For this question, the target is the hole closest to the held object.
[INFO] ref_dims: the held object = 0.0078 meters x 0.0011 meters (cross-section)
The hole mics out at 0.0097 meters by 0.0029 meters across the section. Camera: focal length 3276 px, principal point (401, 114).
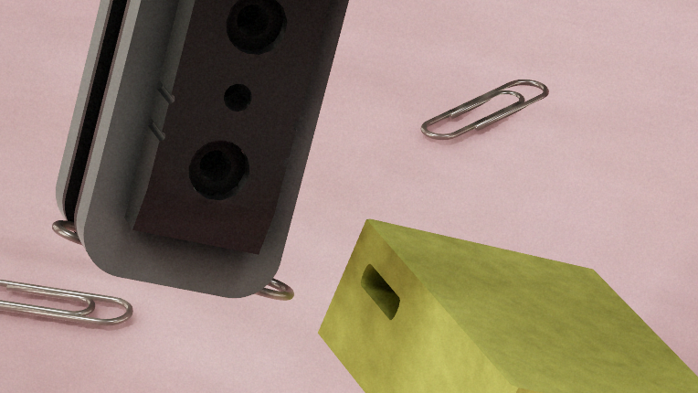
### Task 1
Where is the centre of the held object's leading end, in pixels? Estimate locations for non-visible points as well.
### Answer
(293, 293)

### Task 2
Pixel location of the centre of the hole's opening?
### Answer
(380, 291)

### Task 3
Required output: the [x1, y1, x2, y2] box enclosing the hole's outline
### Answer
[361, 264, 399, 318]

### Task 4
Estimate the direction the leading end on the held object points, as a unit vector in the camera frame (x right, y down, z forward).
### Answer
[0.91, 0.27, 0.30]

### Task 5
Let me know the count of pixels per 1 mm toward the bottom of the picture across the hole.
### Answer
8.9

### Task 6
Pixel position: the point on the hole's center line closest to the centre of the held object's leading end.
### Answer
(309, 276)

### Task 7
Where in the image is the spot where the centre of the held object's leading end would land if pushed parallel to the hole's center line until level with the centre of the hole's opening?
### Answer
(363, 308)

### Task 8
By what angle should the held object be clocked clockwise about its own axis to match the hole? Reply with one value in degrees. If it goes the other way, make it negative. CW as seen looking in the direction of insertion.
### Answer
9

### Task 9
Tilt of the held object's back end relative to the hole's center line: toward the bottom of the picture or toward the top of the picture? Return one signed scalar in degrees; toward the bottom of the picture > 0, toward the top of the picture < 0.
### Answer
-3

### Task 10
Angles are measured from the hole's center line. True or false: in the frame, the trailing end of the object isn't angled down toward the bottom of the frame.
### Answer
True

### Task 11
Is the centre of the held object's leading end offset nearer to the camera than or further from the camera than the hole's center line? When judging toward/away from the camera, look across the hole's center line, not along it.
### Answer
Further

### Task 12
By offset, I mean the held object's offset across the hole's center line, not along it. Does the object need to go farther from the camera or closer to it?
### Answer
Closer to the camera, by 3 mm.

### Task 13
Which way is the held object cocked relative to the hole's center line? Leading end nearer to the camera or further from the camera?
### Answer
Nearer

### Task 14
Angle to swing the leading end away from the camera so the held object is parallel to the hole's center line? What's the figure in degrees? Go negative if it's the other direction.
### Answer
12

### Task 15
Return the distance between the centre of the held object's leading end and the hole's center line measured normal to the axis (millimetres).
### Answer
4 mm
